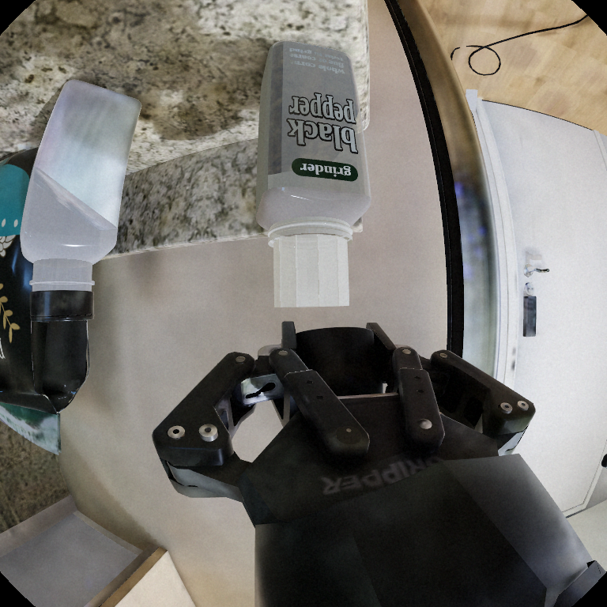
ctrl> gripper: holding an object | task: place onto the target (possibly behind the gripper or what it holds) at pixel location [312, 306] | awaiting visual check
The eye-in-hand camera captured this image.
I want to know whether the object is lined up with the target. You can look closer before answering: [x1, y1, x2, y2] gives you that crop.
[210, 260, 390, 440]
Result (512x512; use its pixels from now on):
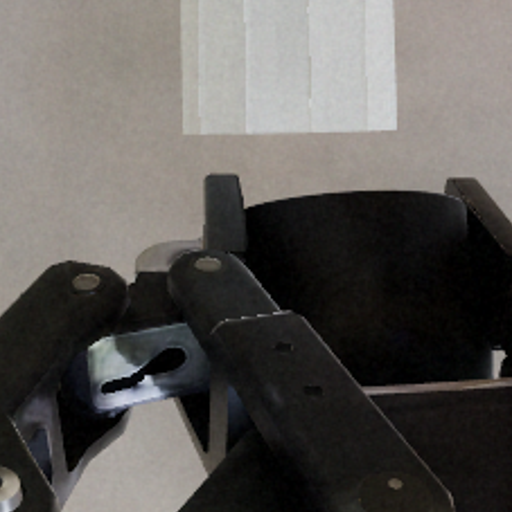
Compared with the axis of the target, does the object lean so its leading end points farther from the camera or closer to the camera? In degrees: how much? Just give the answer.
Farther, 16°
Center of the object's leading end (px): (348, 212)
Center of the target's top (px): (291, 132)
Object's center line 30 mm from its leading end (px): (356, 361)
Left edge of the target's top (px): (185, 133)
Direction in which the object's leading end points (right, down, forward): [-0.04, -0.96, 0.27]
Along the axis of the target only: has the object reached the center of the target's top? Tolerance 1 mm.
No
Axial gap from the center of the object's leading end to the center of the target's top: 16.4 mm
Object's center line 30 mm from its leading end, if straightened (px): (348, 355)
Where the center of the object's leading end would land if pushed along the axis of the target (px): (347, 130)
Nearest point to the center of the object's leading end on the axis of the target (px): (292, 216)
